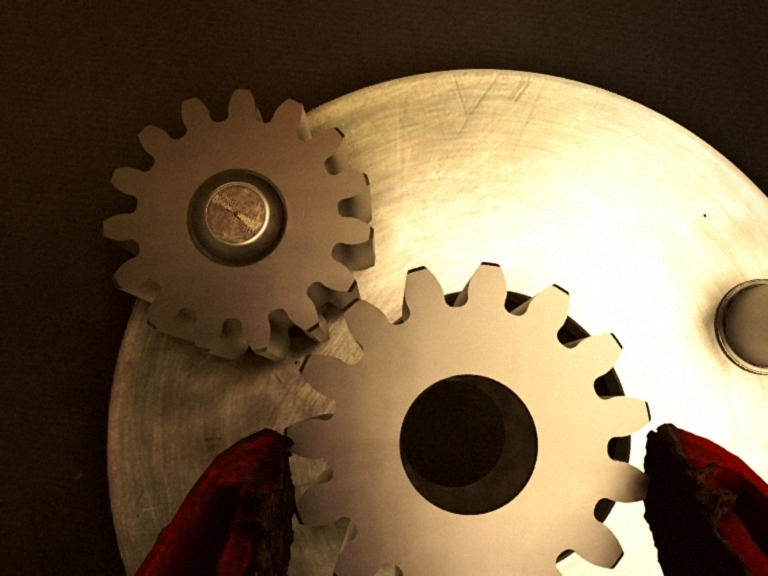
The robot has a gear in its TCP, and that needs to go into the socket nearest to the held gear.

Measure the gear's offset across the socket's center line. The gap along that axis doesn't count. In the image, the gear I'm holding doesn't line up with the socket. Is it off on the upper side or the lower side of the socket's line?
upper
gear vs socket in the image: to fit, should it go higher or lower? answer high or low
low
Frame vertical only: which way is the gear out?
Toward the top
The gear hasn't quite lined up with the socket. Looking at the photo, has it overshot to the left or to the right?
It has overshot to the left.
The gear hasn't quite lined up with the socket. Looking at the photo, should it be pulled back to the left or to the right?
It should be pulled back to the right.
